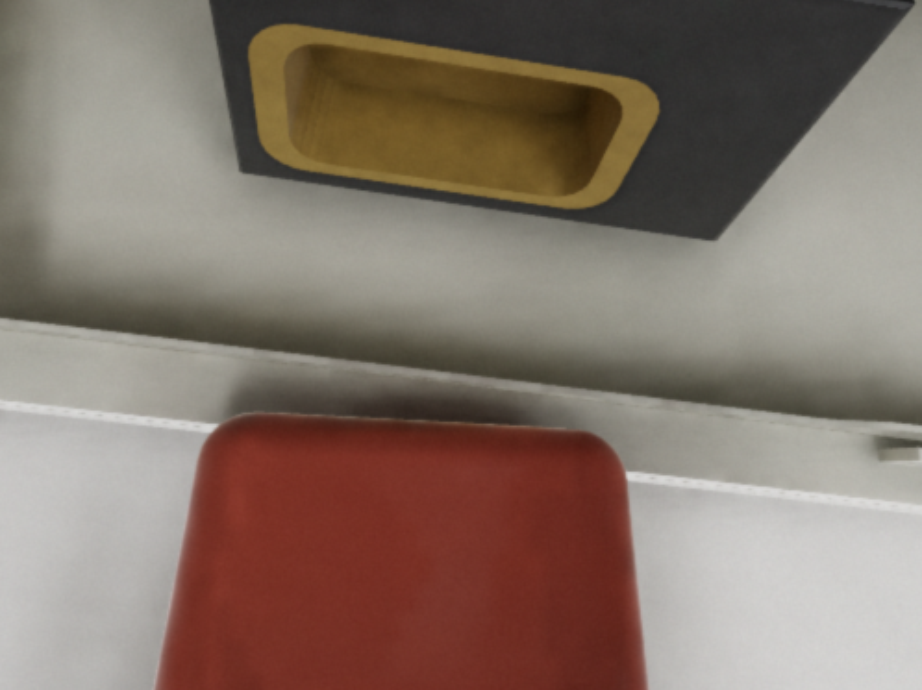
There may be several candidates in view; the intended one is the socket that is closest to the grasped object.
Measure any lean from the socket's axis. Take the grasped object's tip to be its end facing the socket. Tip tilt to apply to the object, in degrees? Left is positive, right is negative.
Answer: -4°

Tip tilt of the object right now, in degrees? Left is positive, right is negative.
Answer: +4°

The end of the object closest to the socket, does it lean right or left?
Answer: It leans left.

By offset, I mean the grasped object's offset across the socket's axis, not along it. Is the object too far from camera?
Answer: Yes
